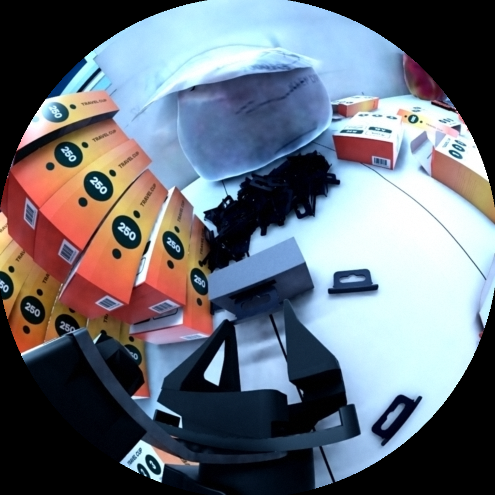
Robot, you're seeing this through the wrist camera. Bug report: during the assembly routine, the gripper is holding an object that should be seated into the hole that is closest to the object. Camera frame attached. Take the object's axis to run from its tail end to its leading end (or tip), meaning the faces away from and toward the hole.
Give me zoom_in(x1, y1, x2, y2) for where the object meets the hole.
zoom_in(220, 260, 320, 360)
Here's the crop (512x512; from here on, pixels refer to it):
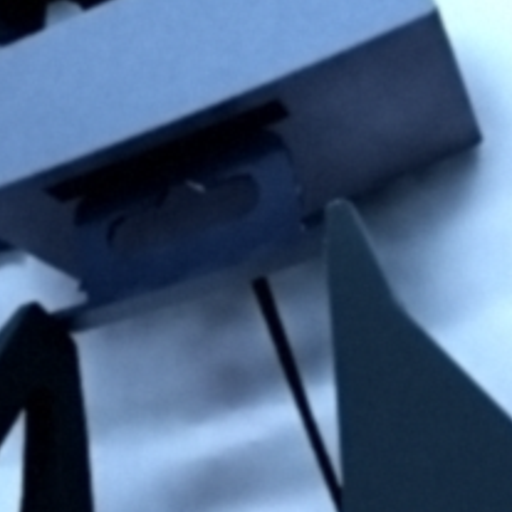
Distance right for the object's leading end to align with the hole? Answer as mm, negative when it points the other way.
-1
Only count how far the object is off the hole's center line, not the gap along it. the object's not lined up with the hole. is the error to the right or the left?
to the right
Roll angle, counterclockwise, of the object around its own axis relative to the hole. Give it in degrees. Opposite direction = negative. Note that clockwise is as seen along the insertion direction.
0
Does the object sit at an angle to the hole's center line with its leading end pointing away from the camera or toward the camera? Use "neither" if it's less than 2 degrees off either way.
neither
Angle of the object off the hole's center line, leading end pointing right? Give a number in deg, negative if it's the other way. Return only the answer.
1
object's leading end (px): [173, 163]
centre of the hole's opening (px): [163, 155]
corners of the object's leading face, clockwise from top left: [79, 194], [269, 123], [272, 128], [84, 198]
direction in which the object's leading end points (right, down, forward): [-0.14, -0.71, 0.69]
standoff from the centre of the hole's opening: 1 mm
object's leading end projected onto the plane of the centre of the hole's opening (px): [172, 158]
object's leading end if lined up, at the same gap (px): [164, 160]
